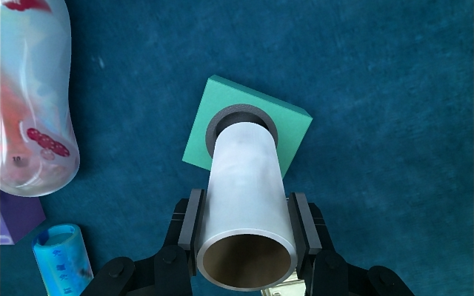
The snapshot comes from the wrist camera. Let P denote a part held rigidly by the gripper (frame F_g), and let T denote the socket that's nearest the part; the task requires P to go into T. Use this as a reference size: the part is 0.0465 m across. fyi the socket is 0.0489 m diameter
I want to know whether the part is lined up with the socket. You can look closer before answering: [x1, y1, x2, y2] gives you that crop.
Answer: [120, 66, 350, 296]
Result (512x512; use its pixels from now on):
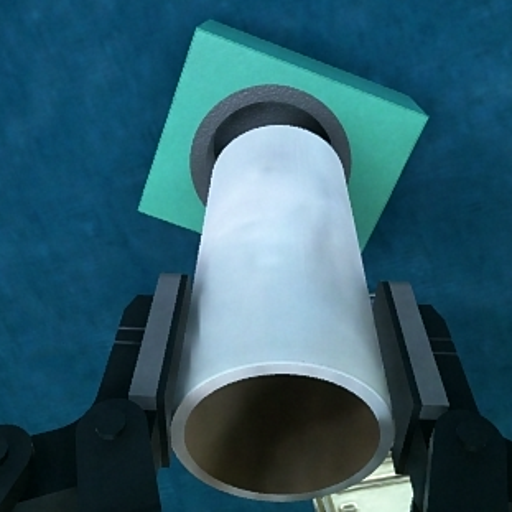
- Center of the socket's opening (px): (270, 165)
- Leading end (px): (277, 185)
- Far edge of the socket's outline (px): (266, 225)
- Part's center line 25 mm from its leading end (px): (278, 228)
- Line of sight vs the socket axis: 18.6°
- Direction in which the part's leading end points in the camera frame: [0.02, -0.53, 0.85]
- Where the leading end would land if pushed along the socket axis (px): (278, 169)

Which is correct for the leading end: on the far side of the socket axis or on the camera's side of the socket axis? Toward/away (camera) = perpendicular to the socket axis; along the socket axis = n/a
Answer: Far side

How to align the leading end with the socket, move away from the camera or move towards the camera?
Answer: Towards

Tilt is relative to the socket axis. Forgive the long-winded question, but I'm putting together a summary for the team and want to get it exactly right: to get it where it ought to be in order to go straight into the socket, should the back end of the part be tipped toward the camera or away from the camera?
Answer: Toward

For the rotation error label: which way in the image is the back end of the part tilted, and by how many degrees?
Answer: Right, 2.2°

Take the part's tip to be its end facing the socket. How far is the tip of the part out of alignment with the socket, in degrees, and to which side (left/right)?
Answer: 2.2 degrees, left
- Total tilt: 12.1°
